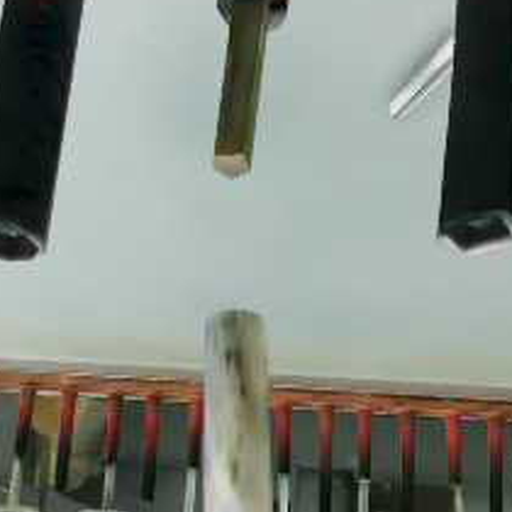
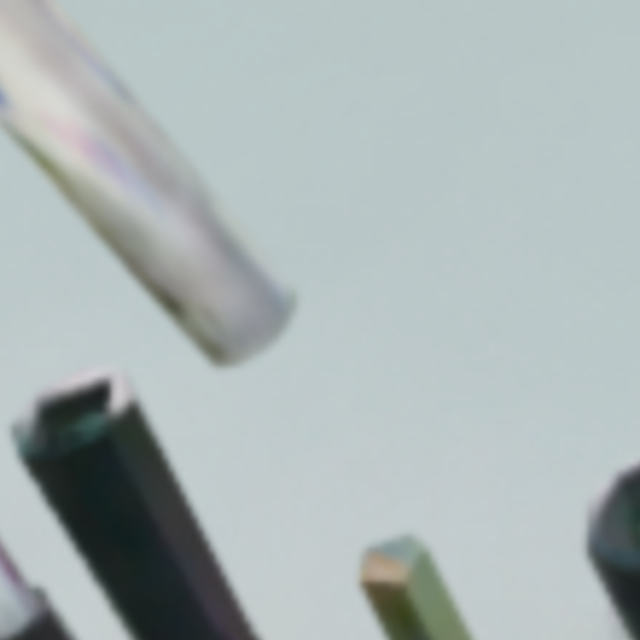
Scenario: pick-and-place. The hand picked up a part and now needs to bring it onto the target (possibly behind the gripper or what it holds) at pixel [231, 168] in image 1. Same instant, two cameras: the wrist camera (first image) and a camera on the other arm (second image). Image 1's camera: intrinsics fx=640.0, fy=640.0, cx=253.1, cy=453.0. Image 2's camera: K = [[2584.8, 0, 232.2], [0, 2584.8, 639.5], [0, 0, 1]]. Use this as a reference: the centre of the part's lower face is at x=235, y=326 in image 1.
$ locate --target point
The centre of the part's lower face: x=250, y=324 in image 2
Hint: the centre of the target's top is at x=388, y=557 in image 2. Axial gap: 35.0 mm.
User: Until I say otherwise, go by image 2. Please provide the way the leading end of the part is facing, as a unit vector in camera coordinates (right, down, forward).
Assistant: [0.56, 0.58, 0.59]

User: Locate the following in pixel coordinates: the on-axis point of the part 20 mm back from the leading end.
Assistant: x=144, y=200

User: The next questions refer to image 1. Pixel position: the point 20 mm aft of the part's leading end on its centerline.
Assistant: x=236, y=418

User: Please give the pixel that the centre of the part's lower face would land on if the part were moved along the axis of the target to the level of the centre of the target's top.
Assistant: x=248, y=169

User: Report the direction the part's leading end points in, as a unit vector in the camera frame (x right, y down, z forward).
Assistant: [-0.02, -0.94, 0.35]

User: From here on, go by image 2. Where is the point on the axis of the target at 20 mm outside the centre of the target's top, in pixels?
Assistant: x=323, y=431

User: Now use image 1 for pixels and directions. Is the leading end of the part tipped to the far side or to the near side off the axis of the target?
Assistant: Far side

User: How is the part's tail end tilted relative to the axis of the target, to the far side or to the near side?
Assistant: Near side

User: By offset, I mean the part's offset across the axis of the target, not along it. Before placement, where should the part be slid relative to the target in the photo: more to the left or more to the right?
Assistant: It should be slid more to the left.

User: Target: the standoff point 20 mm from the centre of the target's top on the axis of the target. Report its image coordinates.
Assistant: x=224, y=255

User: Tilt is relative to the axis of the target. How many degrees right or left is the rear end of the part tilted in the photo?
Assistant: 5° right.

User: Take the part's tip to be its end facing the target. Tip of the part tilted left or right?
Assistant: Left

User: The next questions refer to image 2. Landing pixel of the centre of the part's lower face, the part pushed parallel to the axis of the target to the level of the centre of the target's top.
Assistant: x=368, y=550
